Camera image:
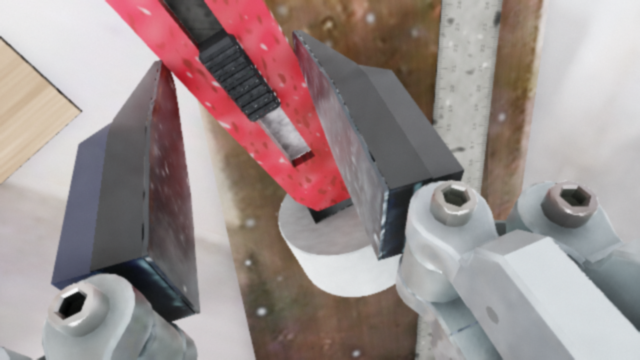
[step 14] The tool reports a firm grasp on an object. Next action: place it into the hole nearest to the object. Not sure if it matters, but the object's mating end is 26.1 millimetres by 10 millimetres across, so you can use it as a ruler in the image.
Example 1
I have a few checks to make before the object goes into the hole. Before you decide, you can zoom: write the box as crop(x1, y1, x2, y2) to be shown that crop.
crop(160, 0, 490, 330)
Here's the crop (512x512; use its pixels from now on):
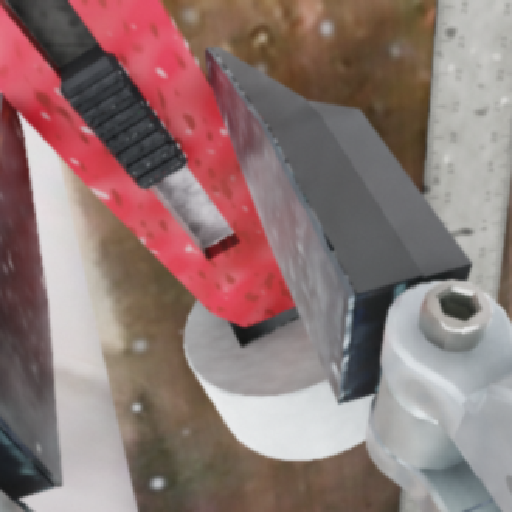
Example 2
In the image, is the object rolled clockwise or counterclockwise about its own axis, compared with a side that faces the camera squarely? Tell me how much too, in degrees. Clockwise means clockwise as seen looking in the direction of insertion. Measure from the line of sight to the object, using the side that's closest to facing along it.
9.6° clockwise
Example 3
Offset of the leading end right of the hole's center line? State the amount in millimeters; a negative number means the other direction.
0.1
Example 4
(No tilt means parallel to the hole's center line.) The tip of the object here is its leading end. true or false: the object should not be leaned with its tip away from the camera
true
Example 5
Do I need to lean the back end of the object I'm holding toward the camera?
No.
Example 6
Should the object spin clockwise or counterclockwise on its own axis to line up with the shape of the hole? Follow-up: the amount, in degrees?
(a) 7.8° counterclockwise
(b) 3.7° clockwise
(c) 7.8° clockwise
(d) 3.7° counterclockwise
a
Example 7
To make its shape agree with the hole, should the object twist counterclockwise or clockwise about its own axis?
Counterclockwise
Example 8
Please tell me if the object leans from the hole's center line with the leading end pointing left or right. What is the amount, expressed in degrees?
8.2° right
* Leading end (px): (278, 298)
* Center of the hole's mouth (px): (282, 308)
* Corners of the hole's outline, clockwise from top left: (227, 320), (320, 271), (340, 295), (241, 347)
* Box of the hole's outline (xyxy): [227, 271, 340, 347]
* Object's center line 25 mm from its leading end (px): (235, 238)
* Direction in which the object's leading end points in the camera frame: [0.42, 0.55, 0.73]
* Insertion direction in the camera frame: [0.33, 0.71, 0.62]
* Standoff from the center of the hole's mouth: 3.9 mm
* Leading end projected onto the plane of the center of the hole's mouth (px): (282, 308)
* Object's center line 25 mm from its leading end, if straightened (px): (245, 221)
